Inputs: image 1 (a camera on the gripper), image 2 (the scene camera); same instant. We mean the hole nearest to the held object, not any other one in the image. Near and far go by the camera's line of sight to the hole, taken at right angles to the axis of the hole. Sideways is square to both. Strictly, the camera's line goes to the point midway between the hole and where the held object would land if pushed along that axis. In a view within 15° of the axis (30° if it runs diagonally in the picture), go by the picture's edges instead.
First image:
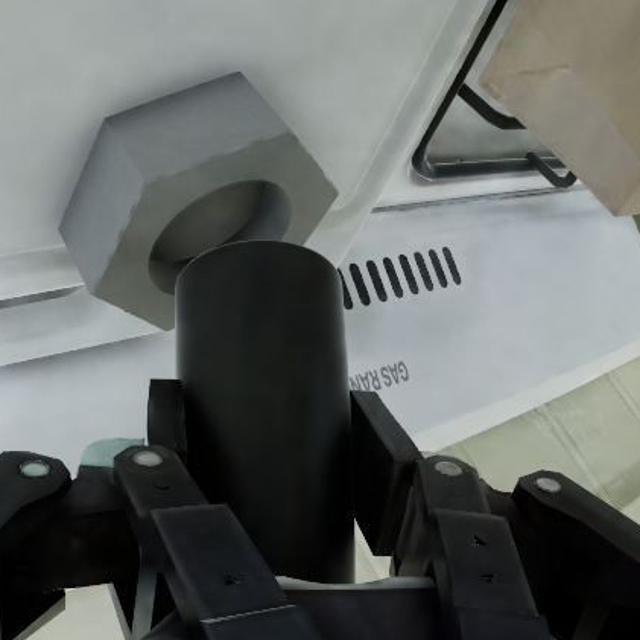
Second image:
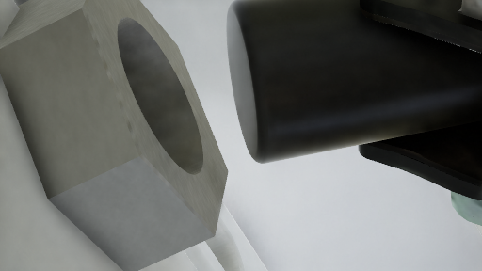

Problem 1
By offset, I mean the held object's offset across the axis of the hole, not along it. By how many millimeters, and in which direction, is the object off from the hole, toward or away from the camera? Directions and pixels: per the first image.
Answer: 7 mm toward the camera

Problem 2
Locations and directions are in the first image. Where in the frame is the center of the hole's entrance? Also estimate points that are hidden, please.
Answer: (222, 241)

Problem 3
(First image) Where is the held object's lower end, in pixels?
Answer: (258, 285)

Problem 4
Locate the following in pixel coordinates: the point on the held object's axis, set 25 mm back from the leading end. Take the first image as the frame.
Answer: (261, 376)

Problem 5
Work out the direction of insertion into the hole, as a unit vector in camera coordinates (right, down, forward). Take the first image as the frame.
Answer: [-0.40, -0.77, 0.49]

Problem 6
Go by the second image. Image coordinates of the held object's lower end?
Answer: (241, 82)

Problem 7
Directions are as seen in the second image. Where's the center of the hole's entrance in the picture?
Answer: (161, 95)

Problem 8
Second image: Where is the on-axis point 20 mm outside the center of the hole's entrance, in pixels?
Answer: (231, 62)

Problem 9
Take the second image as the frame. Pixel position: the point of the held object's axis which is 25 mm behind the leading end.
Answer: (339, 67)

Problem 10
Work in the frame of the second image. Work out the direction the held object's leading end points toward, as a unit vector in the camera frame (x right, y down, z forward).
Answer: [-0.98, 0.16, -0.13]

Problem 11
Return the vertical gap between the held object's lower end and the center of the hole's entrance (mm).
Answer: 21

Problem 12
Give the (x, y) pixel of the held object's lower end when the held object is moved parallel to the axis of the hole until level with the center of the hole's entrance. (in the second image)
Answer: (166, 117)

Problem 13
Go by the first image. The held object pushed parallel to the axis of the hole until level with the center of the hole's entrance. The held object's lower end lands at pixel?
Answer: (219, 225)

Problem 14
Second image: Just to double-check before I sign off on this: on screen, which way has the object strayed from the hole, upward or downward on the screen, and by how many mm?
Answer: Downward, 6 mm

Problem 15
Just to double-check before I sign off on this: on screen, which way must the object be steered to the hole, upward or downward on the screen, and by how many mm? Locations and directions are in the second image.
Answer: Upward, 6 mm
